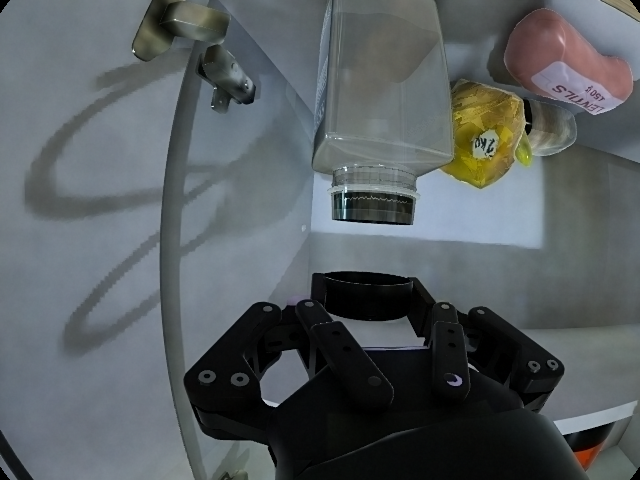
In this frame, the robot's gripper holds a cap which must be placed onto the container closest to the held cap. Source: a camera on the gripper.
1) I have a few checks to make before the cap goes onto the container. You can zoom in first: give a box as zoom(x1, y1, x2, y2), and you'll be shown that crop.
zoom(290, 190, 460, 360)
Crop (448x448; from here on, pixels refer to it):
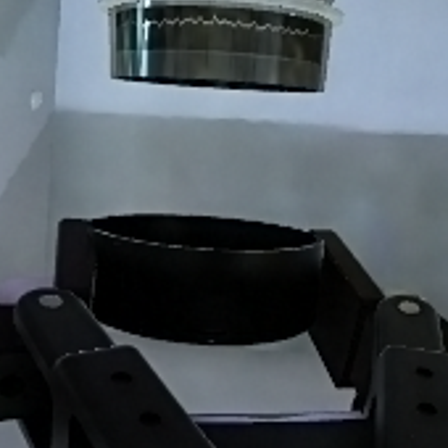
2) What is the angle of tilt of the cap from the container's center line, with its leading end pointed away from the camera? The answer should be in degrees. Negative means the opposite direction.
1.4
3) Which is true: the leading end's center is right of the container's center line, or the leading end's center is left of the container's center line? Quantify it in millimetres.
Left, 0.4 mm
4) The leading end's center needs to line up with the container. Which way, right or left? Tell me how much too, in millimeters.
Right, 0.4 mm
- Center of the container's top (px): x=217, y=84
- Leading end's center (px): x=204, y=229
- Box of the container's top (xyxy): [109, 76, 324, 92]
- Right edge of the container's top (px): x=324, y=92
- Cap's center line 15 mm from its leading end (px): x=199, y=293
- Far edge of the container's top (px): x=216, y=88
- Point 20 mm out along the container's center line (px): x=211, y=173
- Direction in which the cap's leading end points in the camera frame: [0.06, -1.00, -0.01]
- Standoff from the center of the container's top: 33.0 mm
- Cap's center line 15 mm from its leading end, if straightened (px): x=199, y=293
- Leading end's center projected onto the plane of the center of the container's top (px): x=215, y=84
